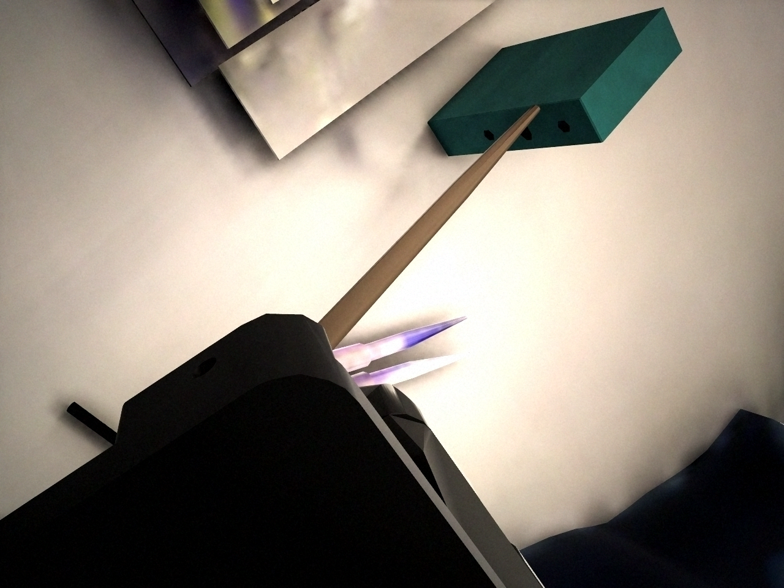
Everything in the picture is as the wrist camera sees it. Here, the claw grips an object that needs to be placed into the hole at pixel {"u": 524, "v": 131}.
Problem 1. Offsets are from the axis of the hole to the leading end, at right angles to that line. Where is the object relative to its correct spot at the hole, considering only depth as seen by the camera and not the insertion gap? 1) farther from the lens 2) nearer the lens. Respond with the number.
2

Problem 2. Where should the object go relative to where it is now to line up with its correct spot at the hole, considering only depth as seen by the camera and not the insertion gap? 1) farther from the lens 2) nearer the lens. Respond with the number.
1

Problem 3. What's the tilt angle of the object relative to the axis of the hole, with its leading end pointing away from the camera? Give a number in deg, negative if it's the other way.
+1

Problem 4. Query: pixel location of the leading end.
(536, 108)

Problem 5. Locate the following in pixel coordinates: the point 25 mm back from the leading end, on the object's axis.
(483, 165)

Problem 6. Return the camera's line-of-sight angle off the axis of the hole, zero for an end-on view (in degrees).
54

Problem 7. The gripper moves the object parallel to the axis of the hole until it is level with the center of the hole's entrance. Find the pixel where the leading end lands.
(553, 90)
